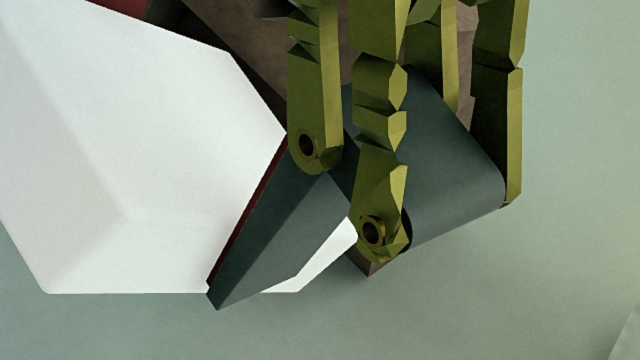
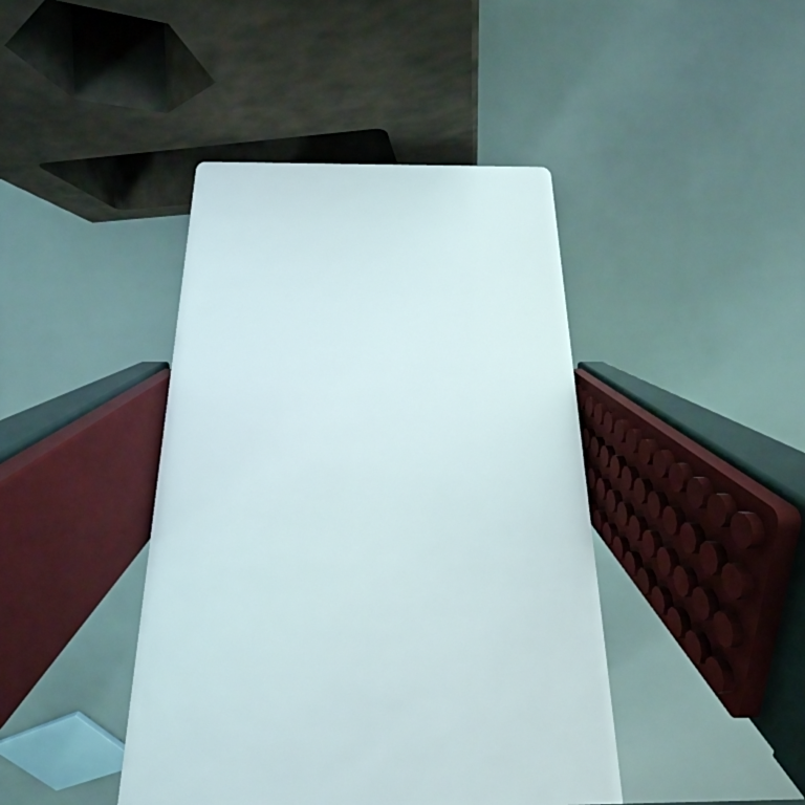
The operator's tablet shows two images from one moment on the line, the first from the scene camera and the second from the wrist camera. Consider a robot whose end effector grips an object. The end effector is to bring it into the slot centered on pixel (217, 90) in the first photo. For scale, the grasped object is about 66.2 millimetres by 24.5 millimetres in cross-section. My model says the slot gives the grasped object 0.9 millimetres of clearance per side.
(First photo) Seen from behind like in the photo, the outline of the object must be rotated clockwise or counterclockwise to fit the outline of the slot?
counterclockwise

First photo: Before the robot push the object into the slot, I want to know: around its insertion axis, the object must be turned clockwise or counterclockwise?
Counterclockwise

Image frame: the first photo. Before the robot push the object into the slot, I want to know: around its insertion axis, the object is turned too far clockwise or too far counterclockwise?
Too far clockwise

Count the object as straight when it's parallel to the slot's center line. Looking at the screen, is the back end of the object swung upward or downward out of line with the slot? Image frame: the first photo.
upward

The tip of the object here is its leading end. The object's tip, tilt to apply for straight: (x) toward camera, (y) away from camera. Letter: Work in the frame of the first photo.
x

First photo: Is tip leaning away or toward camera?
away

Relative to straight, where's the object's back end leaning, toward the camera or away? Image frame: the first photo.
It's leaning toward the camera.

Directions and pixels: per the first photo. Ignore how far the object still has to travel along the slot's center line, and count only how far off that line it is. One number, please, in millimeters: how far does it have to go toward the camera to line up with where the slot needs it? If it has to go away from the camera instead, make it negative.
-18 mm

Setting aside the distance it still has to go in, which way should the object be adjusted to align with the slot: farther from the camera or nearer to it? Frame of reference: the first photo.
Farther

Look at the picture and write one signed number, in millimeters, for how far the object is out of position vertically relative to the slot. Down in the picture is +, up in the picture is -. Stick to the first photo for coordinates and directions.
+23 mm

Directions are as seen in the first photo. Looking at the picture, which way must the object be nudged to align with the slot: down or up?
Up
